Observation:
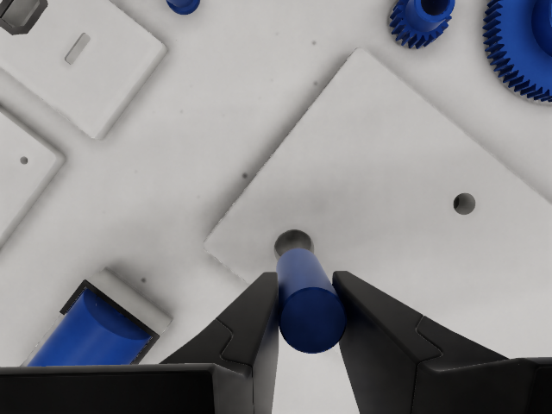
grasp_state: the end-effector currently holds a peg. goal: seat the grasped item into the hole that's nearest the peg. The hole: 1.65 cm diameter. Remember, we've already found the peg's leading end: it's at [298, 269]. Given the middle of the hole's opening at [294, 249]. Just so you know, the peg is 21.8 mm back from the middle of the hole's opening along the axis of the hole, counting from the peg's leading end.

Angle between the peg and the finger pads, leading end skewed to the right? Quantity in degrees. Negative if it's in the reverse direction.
0
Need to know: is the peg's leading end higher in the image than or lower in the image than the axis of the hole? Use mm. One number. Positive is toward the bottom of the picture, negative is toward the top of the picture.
+3
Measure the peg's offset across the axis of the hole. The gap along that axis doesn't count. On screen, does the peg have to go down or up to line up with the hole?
Up
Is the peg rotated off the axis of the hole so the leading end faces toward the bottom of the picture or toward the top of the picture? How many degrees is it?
down, 1°
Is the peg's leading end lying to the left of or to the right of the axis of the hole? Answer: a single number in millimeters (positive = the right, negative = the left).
+1
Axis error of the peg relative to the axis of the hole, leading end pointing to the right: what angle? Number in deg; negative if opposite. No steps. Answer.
-1
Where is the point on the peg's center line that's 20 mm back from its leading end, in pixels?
[302, 284]
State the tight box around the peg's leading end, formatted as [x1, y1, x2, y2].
[276, 247, 320, 291]
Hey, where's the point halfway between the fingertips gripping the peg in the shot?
[299, 288]
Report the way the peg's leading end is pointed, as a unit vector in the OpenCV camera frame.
[-0.01, -0.08, 1.00]
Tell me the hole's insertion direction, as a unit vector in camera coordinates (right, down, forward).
[0.01, -0.09, 1.00]
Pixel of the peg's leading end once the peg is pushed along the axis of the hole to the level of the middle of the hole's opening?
[295, 256]
